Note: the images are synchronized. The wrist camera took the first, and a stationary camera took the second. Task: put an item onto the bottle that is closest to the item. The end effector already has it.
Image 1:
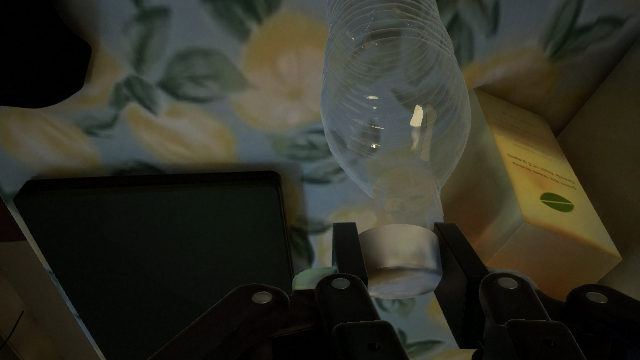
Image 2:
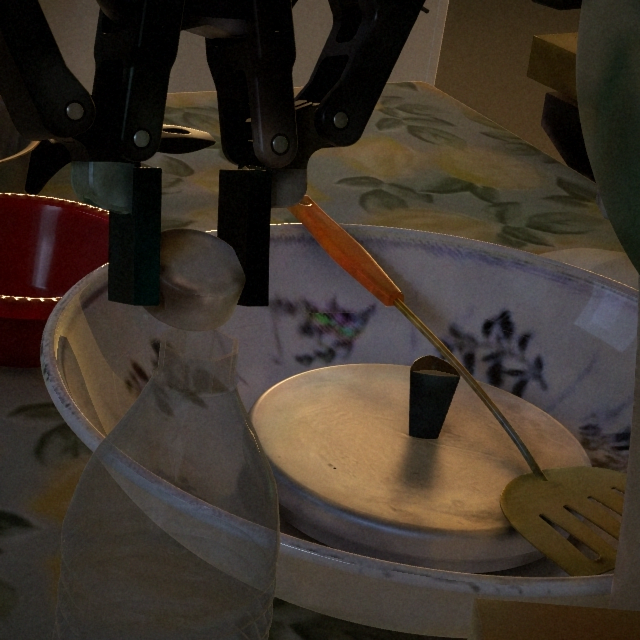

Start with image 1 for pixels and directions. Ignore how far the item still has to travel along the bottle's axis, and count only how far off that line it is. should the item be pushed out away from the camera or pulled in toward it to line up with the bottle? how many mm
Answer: pushed out away from the camera, 1.6 mm
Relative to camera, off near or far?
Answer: Near
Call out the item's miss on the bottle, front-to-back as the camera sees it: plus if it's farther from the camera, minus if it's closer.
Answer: -1.6 mm
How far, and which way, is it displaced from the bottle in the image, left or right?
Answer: 5.9 mm left
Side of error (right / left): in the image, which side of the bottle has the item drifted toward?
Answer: Left
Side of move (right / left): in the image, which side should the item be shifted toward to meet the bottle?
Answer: Right
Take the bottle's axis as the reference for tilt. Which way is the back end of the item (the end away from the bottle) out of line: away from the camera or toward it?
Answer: Away from the camera
